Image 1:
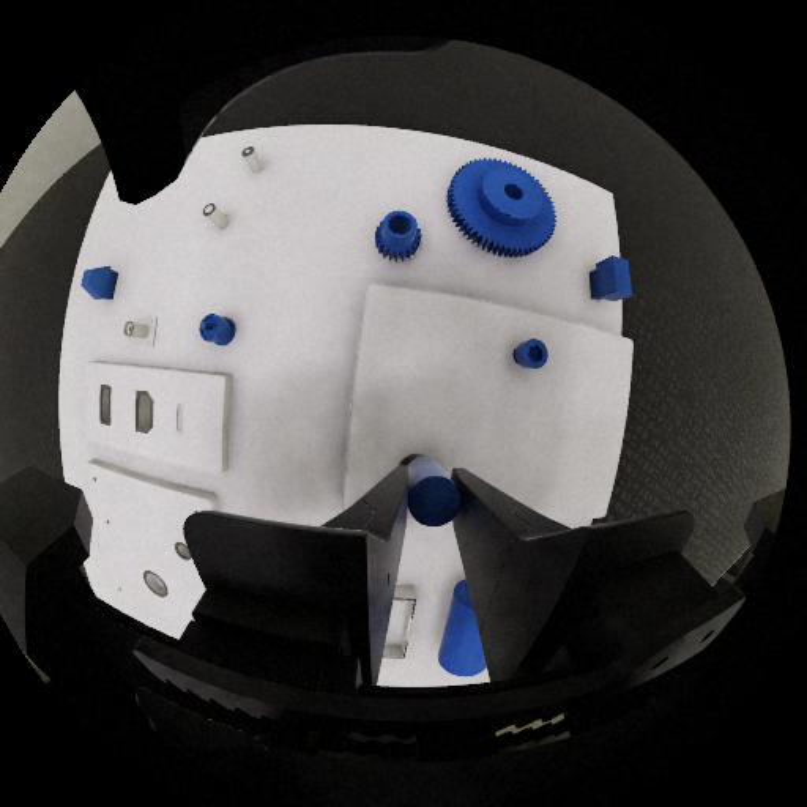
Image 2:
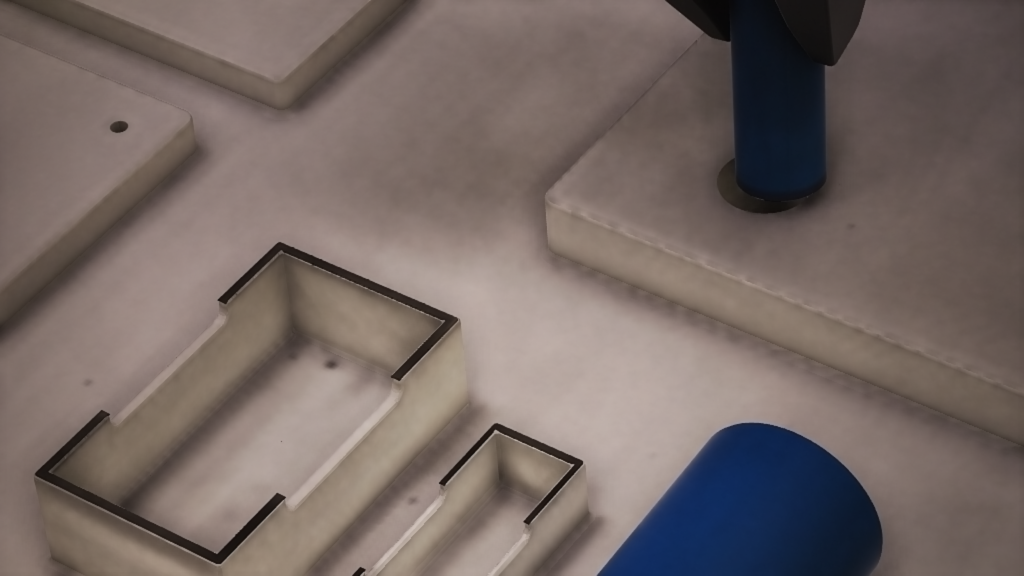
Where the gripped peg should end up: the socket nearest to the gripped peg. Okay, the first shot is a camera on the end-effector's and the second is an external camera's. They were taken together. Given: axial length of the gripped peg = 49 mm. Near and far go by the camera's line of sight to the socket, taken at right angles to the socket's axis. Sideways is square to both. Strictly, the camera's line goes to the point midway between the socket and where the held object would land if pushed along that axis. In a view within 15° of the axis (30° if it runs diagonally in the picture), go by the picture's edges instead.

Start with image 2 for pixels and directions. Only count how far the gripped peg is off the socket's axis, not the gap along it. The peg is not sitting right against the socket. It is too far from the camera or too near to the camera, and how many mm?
Too near to the camera, by 2 mm.

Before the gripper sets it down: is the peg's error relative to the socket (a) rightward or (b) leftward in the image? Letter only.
a

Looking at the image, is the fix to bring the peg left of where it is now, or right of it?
The fix is to bring it left.

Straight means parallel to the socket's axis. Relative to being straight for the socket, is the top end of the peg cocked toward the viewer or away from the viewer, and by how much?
Away from the viewer, 8.1°
